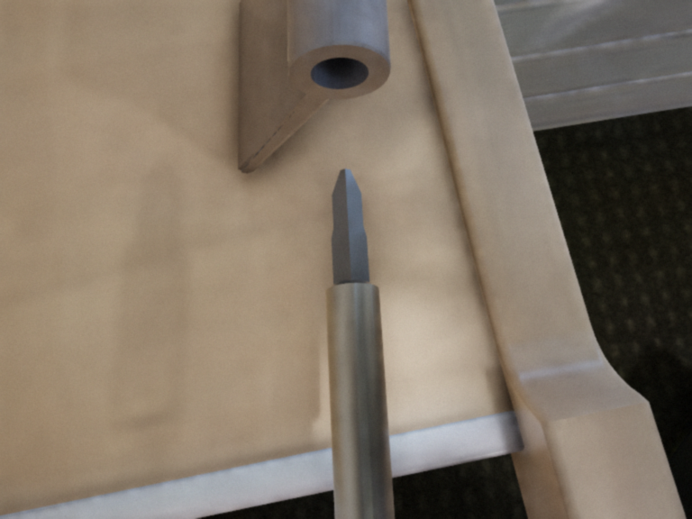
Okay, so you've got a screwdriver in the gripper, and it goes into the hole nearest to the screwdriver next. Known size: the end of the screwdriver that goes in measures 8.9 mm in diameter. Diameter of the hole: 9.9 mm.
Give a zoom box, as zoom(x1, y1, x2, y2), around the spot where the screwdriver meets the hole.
zoom(80, 30, 490, 440)
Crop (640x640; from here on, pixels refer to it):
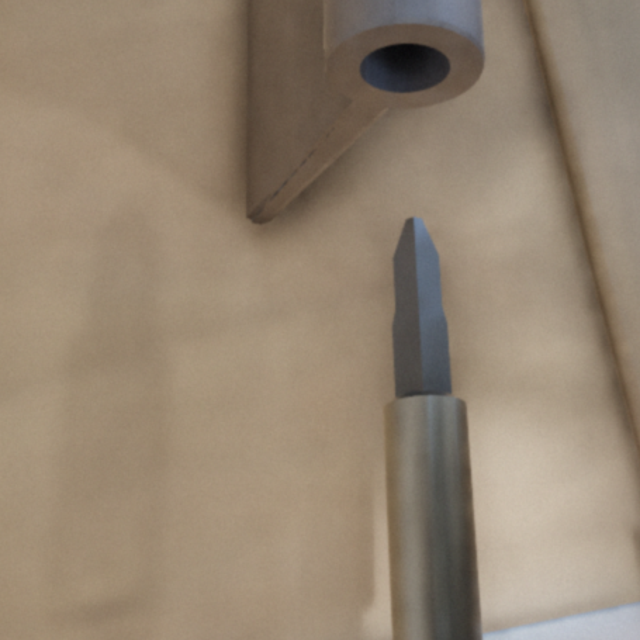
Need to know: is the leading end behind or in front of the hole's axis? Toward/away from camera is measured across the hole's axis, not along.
behind
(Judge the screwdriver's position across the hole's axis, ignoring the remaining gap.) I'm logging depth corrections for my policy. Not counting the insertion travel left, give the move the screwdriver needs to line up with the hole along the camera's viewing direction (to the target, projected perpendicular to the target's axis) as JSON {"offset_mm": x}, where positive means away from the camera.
{"offset_mm": -7.8}
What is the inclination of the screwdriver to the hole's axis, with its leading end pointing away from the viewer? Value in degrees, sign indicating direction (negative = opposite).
2
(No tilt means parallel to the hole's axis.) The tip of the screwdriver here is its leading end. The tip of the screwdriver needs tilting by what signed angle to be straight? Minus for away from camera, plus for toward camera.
+2°
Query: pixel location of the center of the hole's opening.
(405,69)
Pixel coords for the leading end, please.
(414,220)
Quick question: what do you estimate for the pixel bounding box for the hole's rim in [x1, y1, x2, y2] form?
[359, 43, 450, 92]
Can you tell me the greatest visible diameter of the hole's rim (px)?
91 px
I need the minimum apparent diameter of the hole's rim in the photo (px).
49 px
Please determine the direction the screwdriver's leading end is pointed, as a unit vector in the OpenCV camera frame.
[-0.05, -0.95, 0.32]
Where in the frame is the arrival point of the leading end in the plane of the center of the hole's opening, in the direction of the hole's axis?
(409,105)
